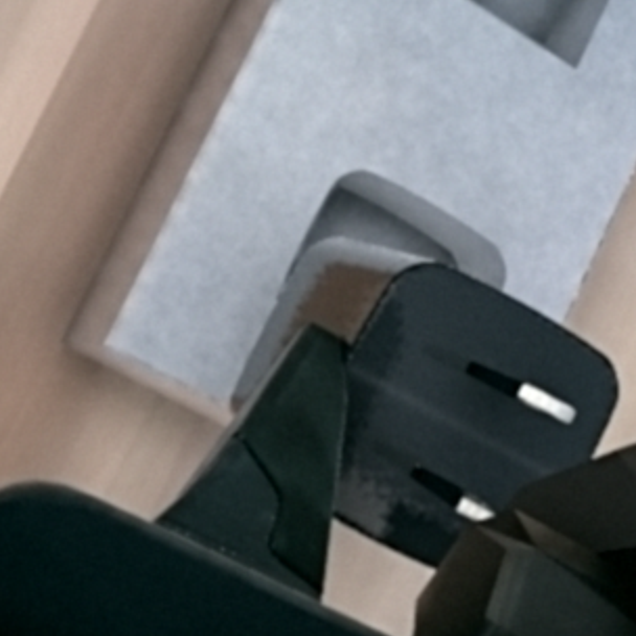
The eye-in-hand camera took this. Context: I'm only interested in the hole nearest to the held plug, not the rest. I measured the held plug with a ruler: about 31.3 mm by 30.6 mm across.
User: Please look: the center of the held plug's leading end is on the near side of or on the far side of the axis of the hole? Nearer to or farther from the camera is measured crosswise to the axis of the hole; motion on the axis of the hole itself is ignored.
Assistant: Near side
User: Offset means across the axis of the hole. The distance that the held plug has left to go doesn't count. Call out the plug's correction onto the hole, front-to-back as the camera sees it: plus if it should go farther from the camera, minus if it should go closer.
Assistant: +16.1 mm
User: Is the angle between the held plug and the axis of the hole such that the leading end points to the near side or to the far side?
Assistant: Far side
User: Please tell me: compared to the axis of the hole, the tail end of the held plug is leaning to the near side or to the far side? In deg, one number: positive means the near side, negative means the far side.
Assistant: 5
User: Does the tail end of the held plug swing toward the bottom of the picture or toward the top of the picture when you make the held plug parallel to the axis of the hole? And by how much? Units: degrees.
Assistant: Up, 7 deg
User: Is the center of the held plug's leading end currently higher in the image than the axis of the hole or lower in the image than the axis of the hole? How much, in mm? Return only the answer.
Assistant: Lower, 10.8 mm
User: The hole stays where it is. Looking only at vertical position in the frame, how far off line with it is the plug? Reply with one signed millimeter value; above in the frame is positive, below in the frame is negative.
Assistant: -10.8 mm
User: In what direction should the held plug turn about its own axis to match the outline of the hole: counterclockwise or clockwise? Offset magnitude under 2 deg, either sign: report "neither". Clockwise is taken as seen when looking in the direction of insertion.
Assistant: neither
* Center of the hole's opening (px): [390, 299]
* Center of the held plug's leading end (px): [365, 375]
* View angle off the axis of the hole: 23 deg
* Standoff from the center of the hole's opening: 30.4 mm
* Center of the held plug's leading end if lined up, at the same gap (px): [476, 296]
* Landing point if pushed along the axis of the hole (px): [290, 369]
